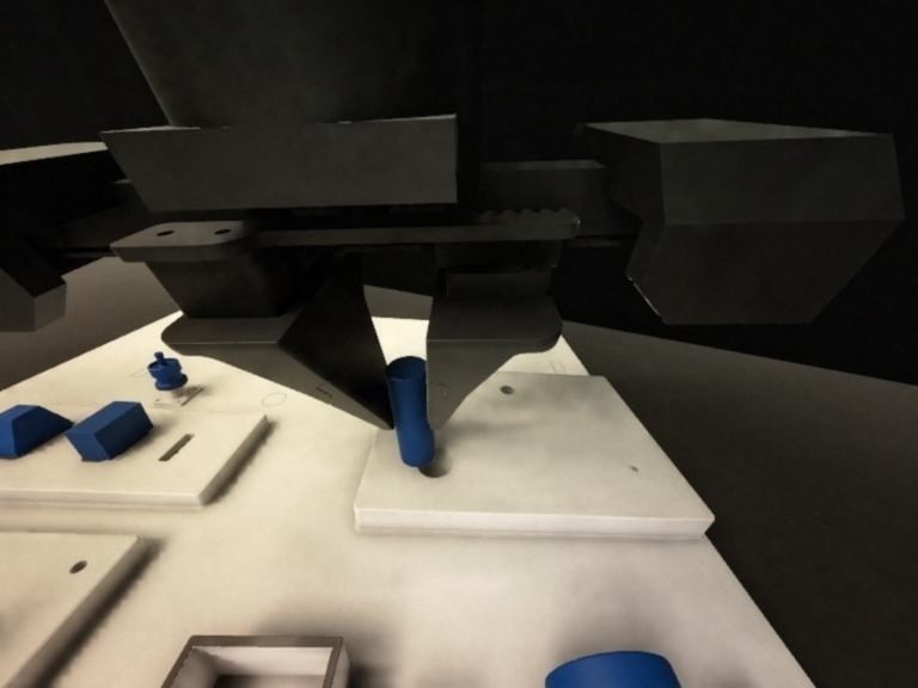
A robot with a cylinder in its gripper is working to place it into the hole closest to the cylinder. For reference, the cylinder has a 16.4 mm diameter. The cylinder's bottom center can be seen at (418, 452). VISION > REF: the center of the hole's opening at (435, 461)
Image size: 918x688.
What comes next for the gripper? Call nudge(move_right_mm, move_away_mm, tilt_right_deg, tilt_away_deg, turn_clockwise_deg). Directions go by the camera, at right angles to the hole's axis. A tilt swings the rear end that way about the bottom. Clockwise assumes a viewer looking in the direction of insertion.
nudge(7.9, -2.7, 5, 3, 0)
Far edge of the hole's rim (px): (435, 447)
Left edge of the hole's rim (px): (416, 462)
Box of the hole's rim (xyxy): [416, 447, 452, 477]
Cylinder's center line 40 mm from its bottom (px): (409, 385)
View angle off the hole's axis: 40 deg
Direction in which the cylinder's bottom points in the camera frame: [0.02, 0.85, 0.52]
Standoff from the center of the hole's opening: 3.2 mm
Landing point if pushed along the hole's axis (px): (418, 457)
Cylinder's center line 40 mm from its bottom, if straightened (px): (418, 382)
